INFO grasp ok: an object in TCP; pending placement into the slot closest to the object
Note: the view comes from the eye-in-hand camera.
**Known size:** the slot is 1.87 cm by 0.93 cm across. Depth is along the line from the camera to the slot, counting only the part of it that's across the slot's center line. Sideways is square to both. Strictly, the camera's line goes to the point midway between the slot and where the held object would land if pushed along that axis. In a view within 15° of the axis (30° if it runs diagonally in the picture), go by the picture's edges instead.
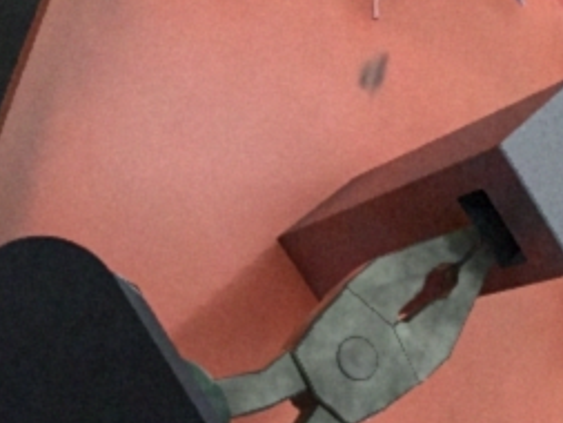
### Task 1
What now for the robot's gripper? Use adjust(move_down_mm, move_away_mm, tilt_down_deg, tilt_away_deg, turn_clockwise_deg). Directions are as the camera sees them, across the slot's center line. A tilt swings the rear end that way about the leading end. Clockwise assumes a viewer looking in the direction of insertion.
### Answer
adjust(-0.1, -5.3, 0, 1, 8)
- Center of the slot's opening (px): (492, 229)
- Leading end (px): (479, 242)
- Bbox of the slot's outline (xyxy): [455, 187, 529, 269]
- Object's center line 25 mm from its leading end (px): (407, 308)
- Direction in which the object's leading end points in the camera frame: [0.72, -0.52, 0.45]

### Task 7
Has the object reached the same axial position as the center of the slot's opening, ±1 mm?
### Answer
Yes
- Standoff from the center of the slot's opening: 1 mm
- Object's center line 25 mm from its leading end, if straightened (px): (407, 309)
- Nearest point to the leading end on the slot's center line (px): (490, 231)
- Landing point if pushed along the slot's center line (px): (481, 240)
